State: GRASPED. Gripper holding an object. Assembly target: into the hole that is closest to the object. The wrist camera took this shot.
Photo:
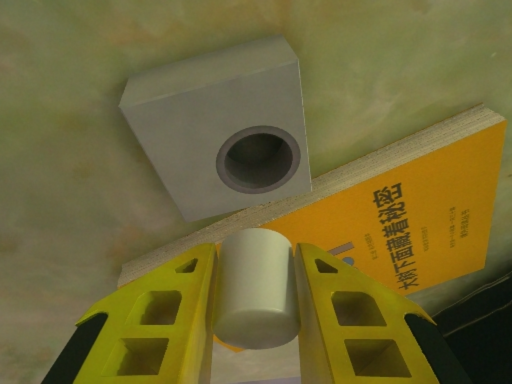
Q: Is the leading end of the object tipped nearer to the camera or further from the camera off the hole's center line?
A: Further
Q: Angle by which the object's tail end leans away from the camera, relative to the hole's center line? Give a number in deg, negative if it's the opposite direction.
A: -4
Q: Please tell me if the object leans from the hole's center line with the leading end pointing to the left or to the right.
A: Right
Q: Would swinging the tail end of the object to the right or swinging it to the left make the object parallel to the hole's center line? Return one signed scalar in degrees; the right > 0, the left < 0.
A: +8
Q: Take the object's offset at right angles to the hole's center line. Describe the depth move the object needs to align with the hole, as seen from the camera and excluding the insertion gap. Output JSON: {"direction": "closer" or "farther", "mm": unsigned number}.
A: {"direction": "closer", "mm": 12.7}
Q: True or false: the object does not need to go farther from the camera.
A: True
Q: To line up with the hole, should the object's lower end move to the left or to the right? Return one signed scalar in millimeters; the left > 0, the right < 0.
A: -7.5
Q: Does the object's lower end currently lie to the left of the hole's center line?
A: Yes
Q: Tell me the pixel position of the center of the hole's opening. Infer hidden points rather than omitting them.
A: (258, 163)
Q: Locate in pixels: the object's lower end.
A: (256, 252)
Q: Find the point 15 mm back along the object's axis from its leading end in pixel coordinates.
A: (256, 294)
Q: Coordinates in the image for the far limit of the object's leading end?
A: (261, 273)
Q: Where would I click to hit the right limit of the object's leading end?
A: (292, 249)
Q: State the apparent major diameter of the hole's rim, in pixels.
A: 70
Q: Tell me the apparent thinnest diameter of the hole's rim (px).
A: 54
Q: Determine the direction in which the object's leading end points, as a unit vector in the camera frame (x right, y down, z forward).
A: [0.00, -0.66, 0.75]
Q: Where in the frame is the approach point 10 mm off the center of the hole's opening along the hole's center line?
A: (263, 180)
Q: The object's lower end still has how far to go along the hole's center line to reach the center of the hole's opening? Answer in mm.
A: 29.6 mm
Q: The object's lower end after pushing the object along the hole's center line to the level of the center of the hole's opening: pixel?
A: (244, 191)
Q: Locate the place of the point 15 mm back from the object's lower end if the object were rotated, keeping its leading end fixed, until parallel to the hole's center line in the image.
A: (263, 294)
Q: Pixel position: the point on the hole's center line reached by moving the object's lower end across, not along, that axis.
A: (274, 223)
